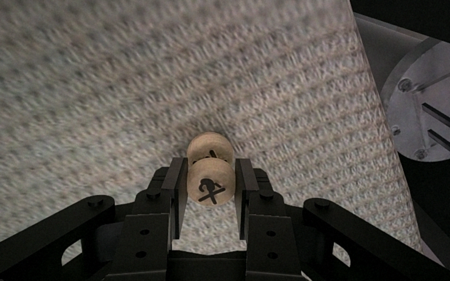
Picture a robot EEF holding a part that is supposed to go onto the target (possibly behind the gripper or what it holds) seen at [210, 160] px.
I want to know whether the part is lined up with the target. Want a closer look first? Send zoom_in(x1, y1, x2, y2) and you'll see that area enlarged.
zoom_in(170, 130, 270, 230)
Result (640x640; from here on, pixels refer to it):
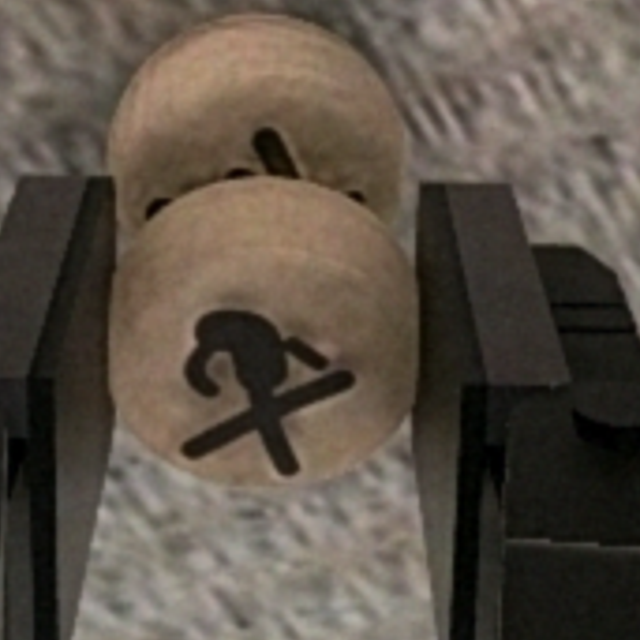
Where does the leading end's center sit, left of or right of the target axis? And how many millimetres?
left, 0.4 mm
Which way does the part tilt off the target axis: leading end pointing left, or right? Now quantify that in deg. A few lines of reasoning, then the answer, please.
Leading end at [266, 290]
10 mm back along its center line: [263, 374]
If it were straight, that would be at [274, 368]
The difference has a component of 11.7 px left
At about 13.31 px/mm, that's 11.7 / 13.31 = 0.9 mm
Its rear end leans asin(0.9 / 10) = 5° that way, so its leading end points right
Answer: right, 5 deg
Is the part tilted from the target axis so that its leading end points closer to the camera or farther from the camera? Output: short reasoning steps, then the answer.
If it were straight, the part would be seen about 36° from end-on
It's seen about 39° from end-on
Its rear end leans 39 - 36 = 3° farther from the camera, so its leading end points closer to the camera
Answer: closer
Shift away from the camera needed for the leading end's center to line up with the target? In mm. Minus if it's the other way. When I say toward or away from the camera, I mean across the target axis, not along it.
-3.4
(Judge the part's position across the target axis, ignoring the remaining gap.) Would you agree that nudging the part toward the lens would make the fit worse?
No
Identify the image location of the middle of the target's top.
[260, 197]
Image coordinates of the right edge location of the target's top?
[404, 181]
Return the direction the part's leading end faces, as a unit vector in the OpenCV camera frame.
[-0.02, -0.54, 0.84]
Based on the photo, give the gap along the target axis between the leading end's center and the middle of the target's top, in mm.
8.3 mm
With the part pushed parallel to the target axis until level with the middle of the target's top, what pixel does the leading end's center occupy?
[259, 232]
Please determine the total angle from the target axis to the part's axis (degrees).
6 deg
